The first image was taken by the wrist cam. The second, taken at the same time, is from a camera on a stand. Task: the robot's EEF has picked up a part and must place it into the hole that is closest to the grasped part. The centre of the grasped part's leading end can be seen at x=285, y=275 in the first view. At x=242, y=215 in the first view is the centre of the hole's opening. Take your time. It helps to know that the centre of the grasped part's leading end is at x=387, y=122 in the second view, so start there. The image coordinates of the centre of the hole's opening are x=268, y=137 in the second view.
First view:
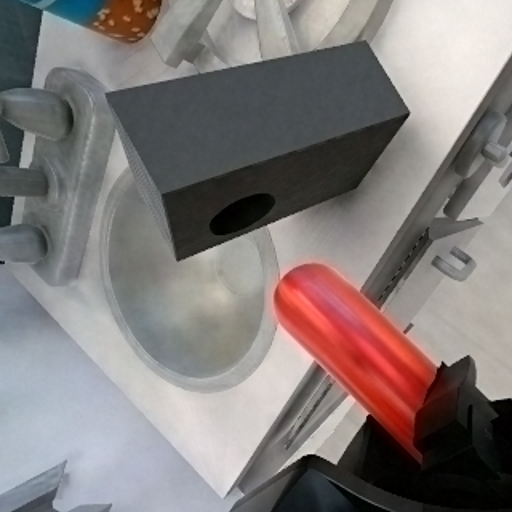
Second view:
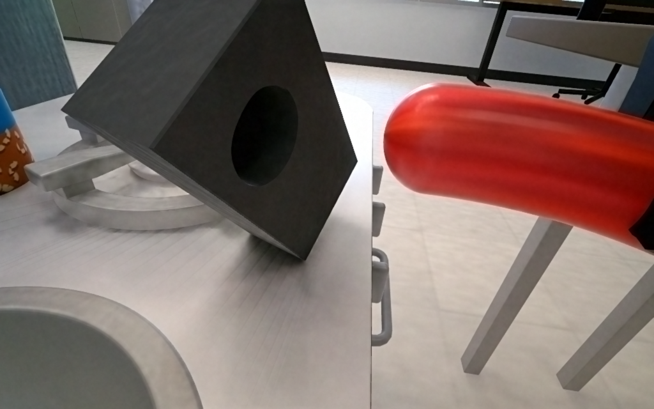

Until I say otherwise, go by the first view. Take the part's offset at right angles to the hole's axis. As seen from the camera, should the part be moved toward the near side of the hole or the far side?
far

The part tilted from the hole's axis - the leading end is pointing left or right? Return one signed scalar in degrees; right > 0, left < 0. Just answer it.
-15.4

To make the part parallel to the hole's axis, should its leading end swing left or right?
Right

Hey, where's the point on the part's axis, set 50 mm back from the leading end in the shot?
x=394, y=383

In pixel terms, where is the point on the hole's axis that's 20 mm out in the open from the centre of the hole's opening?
x=269, y=261

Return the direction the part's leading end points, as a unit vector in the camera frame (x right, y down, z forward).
[-0.71, -0.70, 0.03]

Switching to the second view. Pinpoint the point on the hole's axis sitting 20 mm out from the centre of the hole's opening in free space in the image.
x=331, y=158

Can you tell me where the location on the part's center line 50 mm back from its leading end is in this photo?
x=603, y=194

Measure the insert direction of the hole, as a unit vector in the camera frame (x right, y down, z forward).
[-0.85, -0.34, 0.40]

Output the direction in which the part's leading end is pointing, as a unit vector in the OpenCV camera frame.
[-0.92, -0.36, 0.14]

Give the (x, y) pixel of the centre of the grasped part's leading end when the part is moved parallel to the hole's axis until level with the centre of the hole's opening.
x=289, y=97

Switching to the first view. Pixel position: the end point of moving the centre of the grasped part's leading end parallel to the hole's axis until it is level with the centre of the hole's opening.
x=242, y=199

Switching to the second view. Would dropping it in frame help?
Yes
